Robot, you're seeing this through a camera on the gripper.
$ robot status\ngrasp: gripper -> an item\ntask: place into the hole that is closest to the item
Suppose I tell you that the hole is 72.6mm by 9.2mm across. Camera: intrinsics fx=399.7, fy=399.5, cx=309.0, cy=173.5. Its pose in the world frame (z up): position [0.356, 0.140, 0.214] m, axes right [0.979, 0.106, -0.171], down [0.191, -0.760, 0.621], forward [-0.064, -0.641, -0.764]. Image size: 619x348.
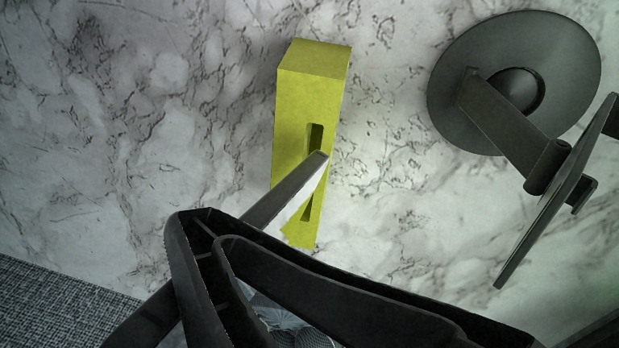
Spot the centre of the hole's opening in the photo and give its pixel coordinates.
[307, 177]

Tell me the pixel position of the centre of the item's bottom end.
[299, 205]

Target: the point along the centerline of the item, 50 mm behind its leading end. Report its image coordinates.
[260, 250]

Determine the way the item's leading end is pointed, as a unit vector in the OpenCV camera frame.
[0.29, -0.30, 0.91]

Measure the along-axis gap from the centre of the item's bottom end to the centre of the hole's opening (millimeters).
23.9 mm

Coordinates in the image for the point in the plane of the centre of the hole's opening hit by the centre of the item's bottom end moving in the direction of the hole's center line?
[307, 176]

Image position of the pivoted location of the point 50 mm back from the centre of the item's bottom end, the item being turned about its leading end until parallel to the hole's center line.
[276, 285]

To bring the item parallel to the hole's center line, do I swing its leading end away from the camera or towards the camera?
towards

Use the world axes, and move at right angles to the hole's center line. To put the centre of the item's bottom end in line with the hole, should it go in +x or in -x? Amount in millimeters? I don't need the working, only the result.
+x, 0.5 mm

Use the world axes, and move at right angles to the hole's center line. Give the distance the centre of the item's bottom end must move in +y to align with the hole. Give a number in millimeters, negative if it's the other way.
-0.6

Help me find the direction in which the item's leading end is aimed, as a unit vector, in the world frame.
[0.17, -0.33, -0.93]

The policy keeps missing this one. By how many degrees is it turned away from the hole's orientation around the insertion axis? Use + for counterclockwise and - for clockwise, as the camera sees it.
-13.8°

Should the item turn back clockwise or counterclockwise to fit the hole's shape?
counterclockwise

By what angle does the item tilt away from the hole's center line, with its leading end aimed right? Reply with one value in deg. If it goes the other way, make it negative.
11.6

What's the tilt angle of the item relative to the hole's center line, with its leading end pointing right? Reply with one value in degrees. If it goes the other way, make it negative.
11.6

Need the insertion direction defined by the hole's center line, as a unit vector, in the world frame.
[0.00, 0.00, -1.00]

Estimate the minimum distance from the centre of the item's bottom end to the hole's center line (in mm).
0.8 mm
